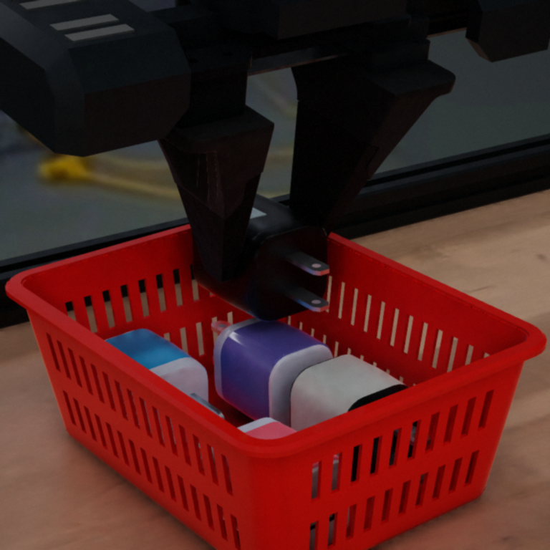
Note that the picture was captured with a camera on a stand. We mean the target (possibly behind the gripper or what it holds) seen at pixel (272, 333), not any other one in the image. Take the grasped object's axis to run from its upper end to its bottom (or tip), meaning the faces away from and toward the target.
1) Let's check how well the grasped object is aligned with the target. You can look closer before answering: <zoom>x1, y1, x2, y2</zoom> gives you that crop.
<zoom>170, 170, 390, 390</zoom>
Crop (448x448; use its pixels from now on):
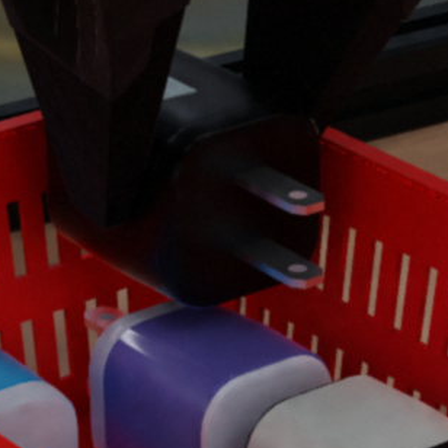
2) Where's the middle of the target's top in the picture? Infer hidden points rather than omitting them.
[208, 331]
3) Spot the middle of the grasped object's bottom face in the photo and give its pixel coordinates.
[181, 263]
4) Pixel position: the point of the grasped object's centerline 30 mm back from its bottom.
[180, 96]
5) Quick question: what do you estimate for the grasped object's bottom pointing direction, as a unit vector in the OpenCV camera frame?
[0.00, 0.91, 0.41]
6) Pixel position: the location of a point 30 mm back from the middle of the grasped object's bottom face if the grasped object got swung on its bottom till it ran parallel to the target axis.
[177, 96]
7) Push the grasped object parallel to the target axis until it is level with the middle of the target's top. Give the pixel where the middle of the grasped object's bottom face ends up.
[182, 279]
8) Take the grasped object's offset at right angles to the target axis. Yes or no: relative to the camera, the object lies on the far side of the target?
Yes
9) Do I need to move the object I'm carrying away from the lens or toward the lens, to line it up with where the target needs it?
I need to move it toward the lens.
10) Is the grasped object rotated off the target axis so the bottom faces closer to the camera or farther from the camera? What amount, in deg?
0 deg
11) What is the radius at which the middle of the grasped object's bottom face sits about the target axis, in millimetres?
20.5 mm
